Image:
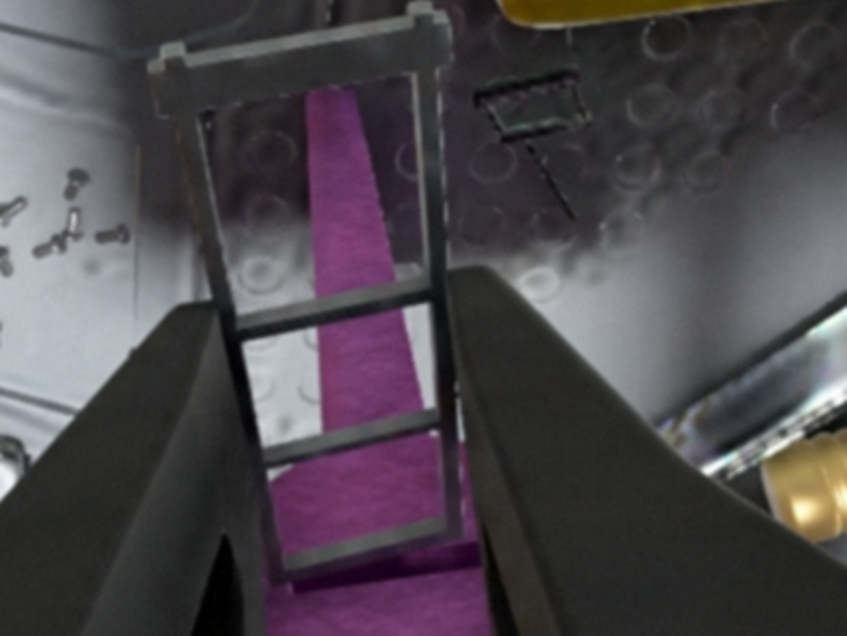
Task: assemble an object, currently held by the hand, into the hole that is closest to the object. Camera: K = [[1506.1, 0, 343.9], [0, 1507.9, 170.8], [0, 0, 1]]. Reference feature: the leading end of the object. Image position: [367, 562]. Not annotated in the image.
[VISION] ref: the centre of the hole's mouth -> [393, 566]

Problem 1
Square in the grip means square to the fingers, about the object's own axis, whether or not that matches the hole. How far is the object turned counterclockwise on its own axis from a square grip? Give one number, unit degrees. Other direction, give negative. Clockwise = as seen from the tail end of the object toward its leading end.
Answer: 7
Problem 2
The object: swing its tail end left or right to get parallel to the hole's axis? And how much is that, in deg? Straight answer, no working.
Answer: 1 deg left
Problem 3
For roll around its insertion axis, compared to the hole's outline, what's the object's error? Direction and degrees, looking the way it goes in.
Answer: Counterclockwise 5°
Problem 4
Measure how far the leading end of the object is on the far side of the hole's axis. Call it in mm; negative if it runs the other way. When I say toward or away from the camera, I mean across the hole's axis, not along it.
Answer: -0.2
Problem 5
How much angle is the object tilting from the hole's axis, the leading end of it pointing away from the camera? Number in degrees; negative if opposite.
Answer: 0
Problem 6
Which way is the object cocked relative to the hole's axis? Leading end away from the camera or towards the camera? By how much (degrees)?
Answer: 0 deg
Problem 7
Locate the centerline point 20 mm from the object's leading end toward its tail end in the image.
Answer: [336, 342]
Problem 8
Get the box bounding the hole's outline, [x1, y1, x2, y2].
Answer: [287, 538, 502, 594]
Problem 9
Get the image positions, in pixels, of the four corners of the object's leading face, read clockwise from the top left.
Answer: [266, 573], [463, 533], [468, 550], [269, 591]
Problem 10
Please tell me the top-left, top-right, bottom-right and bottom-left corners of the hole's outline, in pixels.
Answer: [287, 568], [496, 538], [502, 564], [288, 594]
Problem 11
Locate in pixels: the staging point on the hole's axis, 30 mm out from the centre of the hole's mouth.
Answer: [341, 224]
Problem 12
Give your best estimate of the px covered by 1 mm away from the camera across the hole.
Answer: 11.0
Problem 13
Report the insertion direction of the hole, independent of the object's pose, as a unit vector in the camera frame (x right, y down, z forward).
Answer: [0.12, 0.82, 0.56]
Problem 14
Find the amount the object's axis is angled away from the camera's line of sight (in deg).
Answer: 42
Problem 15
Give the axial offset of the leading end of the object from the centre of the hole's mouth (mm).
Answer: 1.1
